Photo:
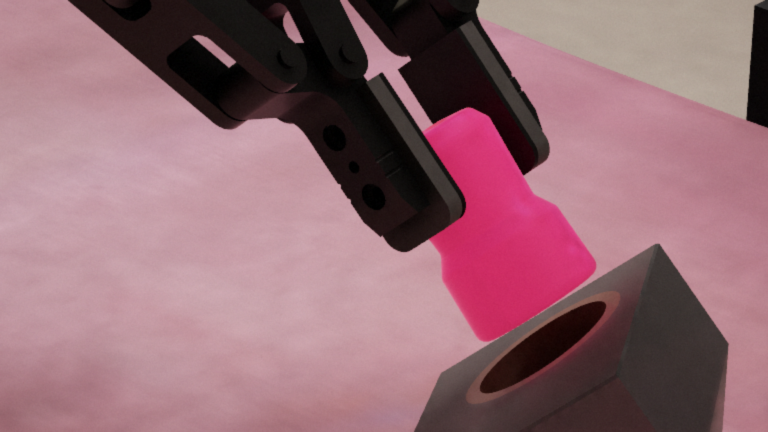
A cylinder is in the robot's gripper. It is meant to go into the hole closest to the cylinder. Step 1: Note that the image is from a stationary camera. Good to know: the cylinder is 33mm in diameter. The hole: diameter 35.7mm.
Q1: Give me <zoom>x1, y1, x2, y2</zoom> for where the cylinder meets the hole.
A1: <zoom>330, 12, 750, 432</zoom>
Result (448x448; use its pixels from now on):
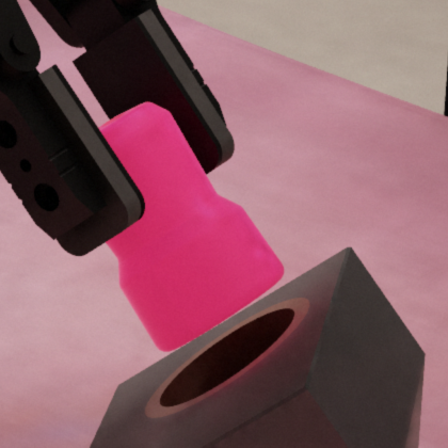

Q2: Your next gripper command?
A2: Tilt the cylinder's tail end 9 degrees towards the camera, pivoting on its leading end. Shift the cylinder 5.1 mm left and 1.0 mm away from the camera. Then push it straight in.
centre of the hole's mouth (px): [226, 357]
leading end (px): [225, 314]
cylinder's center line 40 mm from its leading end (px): [125, 162]
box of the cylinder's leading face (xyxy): [163, 274, 287, 355]
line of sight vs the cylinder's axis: 86 degrees
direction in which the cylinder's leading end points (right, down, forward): [0.55, 0.84, 0.01]
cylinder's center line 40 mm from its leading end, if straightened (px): [121, 167]
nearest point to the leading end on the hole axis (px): [205, 327]
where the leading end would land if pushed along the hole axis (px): [246, 344]
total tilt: 9 degrees
